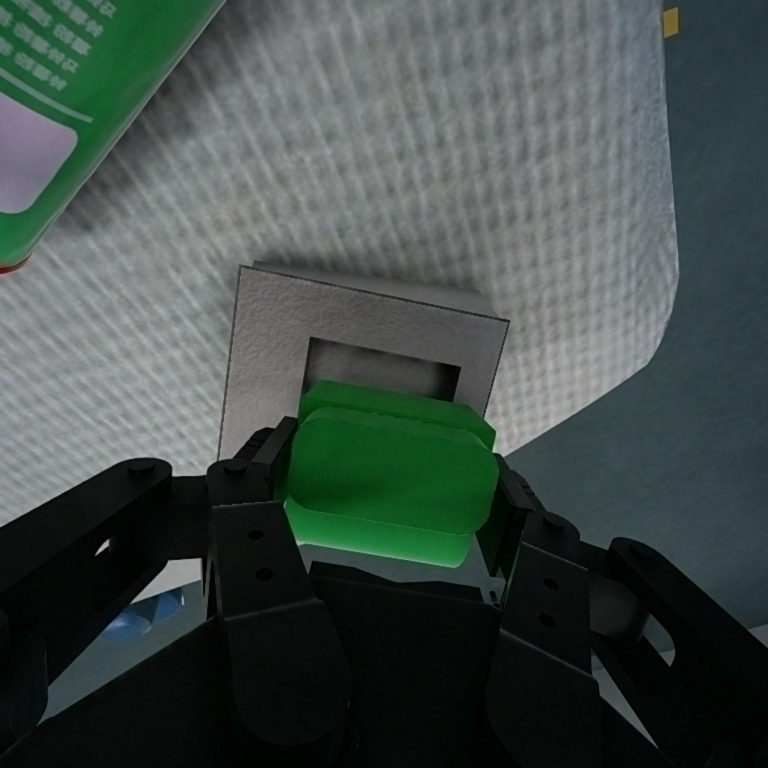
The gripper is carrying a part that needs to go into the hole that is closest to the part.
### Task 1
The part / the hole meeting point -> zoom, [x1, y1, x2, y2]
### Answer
[150, 160, 550, 560]
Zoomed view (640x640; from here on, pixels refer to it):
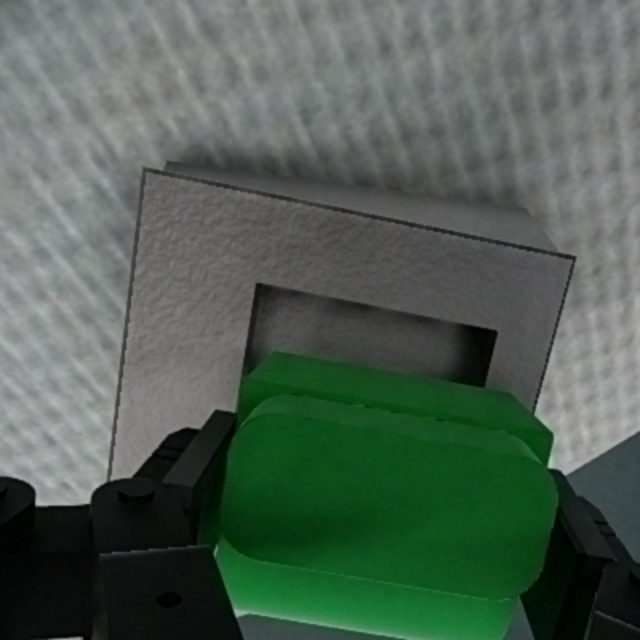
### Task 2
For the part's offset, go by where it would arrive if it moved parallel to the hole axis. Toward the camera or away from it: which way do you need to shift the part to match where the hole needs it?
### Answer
Toward
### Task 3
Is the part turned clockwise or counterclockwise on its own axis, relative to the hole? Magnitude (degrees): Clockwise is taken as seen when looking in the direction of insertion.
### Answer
Counterclockwise, 1.1°
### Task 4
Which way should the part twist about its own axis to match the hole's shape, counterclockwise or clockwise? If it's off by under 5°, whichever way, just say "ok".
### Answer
ok
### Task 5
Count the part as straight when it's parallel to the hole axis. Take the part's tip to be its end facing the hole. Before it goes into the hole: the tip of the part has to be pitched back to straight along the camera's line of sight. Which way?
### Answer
Toward the lens
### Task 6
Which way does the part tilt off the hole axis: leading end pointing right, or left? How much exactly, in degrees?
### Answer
Left, 0.3°
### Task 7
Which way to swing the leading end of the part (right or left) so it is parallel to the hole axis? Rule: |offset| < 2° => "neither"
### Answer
neither
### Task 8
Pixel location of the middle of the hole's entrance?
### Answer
[355, 417]
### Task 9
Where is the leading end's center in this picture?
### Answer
[372, 481]
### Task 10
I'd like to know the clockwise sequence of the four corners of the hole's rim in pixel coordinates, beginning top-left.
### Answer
[255, 282], [498, 330], [446, 541], [221, 499]
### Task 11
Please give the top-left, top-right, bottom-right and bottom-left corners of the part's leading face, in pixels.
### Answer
[273, 350], [512, 393], [465, 604], [238, 566]
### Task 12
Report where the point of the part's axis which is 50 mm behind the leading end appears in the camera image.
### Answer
[373, 577]
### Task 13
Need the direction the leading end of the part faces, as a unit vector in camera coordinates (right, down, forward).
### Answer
[-0.01, -0.15, 0.99]
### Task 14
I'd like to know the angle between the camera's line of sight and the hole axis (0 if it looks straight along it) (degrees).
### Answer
18.4°
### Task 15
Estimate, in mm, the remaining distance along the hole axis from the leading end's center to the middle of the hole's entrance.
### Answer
7.0 mm
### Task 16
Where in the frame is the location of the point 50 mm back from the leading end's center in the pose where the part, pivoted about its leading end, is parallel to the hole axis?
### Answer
[370, 596]
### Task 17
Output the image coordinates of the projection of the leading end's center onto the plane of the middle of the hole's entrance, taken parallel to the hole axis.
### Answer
[372, 470]
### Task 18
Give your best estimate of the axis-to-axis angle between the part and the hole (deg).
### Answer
4.2°
